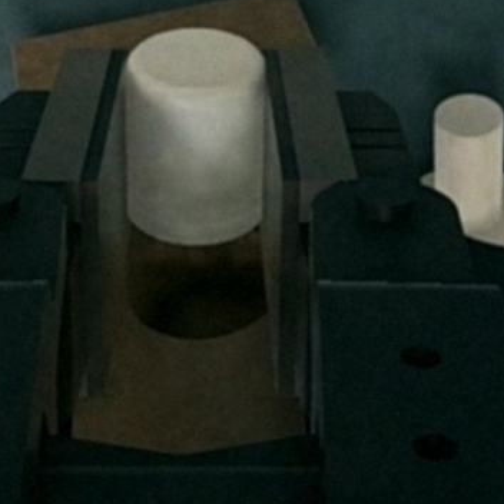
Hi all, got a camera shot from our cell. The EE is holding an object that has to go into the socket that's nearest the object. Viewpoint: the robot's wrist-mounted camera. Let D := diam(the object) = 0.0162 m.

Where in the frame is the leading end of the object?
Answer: [196, 201]
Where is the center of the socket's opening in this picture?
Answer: [204, 278]
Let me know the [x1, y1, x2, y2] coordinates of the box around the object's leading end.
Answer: [123, 159, 267, 246]
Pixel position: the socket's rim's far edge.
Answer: [195, 223]
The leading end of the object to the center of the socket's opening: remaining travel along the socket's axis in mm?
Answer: 6 mm
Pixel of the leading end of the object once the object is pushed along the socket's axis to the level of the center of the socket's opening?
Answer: [202, 237]
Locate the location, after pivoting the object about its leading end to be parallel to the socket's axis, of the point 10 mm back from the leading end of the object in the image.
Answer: [184, 133]
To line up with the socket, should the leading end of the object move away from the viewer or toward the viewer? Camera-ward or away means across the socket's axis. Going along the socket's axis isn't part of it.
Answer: toward
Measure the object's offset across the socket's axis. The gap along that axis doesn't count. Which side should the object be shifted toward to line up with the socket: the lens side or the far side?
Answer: the lens side
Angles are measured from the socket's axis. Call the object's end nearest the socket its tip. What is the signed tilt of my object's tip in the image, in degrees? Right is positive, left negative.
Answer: -7°
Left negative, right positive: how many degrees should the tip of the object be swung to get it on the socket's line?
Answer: 7°
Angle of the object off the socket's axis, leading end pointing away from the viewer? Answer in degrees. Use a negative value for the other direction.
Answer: -5
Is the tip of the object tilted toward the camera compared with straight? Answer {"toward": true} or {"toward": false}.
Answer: {"toward": true}
